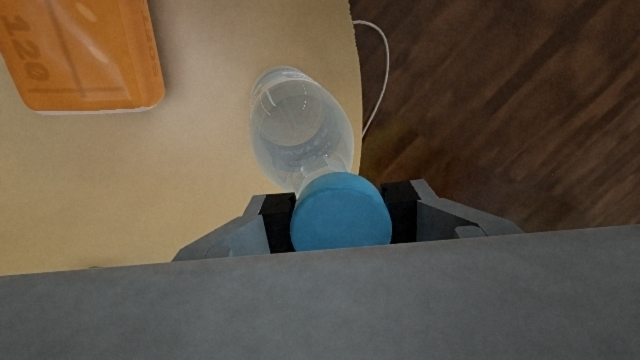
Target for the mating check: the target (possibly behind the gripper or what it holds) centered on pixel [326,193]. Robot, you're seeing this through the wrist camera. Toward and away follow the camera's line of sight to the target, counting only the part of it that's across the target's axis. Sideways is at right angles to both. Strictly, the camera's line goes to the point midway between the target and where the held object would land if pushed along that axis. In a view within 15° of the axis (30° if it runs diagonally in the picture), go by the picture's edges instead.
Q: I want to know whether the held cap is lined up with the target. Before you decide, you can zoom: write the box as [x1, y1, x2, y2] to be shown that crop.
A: [250, 60, 450, 260]
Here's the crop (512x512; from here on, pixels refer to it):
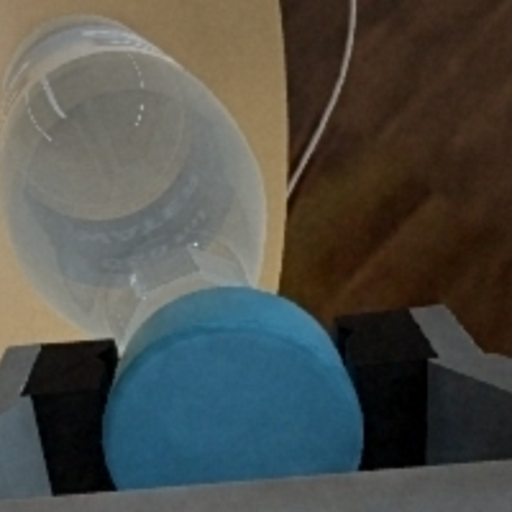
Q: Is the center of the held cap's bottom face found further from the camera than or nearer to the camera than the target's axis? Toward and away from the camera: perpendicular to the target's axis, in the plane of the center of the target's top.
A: nearer
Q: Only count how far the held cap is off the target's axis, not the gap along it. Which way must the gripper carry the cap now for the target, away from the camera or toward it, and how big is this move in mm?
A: Away from the camera, 4.7 mm.
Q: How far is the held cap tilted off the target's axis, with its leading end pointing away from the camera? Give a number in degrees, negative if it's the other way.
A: 13
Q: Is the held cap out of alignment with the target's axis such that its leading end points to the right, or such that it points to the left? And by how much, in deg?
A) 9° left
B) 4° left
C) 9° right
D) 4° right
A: C
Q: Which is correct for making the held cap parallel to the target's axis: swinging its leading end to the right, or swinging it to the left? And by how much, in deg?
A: left, 9°
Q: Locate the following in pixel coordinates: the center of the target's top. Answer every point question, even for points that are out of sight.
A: [195, 341]
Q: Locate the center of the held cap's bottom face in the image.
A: [228, 392]
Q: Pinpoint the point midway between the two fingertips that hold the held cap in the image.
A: [226, 368]
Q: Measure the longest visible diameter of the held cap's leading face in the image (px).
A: 228 px
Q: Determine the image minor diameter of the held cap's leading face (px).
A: 208 px
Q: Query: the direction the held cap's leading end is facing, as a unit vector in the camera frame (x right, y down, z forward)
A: [0.04, -0.31, 0.95]
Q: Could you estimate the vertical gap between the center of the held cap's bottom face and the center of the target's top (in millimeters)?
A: 23.7 mm
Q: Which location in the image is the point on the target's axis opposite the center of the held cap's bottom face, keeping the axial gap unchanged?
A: [233, 421]
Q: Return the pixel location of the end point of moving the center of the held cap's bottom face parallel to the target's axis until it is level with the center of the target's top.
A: [191, 315]
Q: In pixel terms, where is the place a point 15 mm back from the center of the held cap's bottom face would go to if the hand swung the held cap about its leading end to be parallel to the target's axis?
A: [261, 459]
